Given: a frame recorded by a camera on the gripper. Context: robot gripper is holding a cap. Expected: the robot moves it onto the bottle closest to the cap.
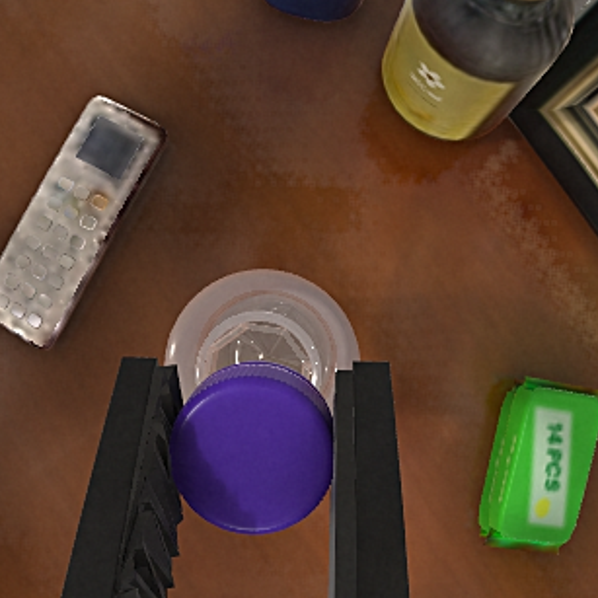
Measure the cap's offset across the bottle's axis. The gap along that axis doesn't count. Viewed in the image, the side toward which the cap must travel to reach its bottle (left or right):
Left
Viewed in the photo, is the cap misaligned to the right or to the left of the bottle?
Right
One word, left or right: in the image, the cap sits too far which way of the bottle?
right
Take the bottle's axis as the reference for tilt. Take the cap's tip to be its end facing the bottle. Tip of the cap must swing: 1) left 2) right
1
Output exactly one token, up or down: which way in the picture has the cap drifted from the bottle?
down
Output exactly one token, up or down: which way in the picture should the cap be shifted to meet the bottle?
up
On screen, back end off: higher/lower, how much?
Lower, 9.0°
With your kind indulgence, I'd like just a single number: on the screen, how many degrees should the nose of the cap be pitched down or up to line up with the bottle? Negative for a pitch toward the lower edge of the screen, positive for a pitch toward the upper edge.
-9.0°
